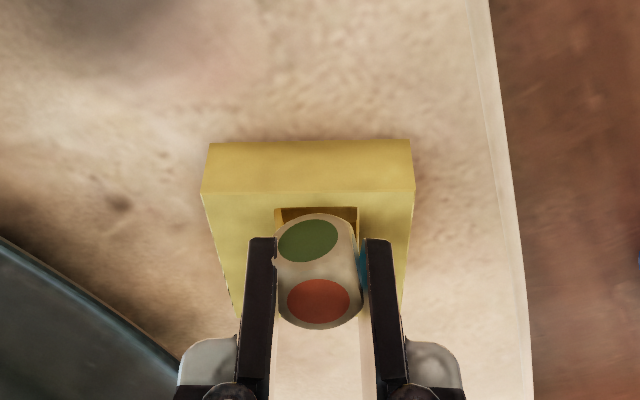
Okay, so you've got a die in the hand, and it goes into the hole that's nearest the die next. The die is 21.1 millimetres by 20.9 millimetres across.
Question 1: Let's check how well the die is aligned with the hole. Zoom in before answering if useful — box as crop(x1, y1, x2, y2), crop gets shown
crop(230, 160, 410, 340)
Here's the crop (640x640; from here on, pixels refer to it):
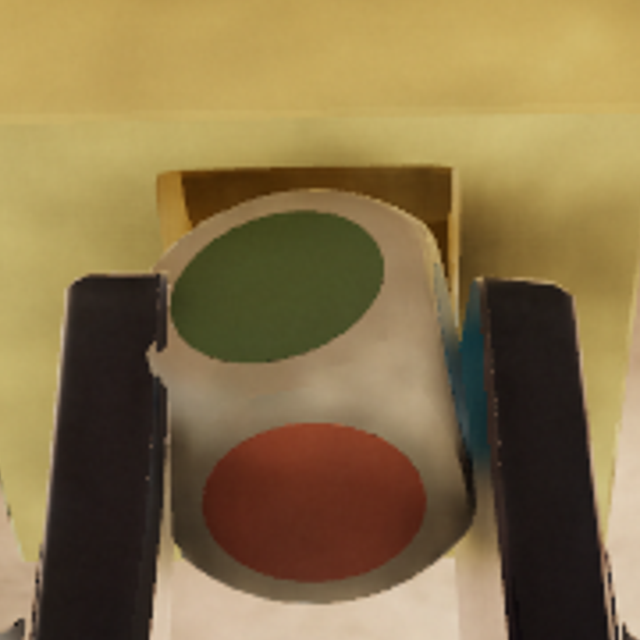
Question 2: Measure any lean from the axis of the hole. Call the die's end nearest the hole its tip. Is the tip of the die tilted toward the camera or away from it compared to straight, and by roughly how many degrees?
Away from the camera, 12°
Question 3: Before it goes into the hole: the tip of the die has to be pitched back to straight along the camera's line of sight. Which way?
Toward the lens
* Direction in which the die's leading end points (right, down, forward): [-0.01, -0.59, 0.81]
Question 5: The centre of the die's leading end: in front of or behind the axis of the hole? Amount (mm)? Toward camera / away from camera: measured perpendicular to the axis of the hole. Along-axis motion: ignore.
0 mm
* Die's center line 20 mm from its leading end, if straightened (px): (305, 530)
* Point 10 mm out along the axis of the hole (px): (310, 372)
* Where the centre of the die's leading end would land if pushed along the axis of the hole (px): (310, 262)
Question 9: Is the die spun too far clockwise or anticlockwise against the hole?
anticlockwise
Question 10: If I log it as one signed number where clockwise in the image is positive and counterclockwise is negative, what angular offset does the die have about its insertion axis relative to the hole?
-11°
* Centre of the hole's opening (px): (311, 263)
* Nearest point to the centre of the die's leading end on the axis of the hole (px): (311, 296)
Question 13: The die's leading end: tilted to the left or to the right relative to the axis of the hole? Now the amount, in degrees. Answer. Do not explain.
Left, 1°
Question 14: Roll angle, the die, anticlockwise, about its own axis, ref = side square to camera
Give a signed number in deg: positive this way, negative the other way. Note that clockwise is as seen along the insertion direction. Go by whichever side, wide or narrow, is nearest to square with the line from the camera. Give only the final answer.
13
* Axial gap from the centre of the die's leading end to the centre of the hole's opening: 3 mm
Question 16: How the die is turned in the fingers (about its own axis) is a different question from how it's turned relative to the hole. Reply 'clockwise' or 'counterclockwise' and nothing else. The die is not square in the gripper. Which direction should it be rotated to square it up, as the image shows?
clockwise
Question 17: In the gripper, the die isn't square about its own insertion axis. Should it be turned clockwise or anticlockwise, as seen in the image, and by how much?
clockwise, 15°
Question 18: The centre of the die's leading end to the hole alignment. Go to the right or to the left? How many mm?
0 mm
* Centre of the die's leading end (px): (309, 295)
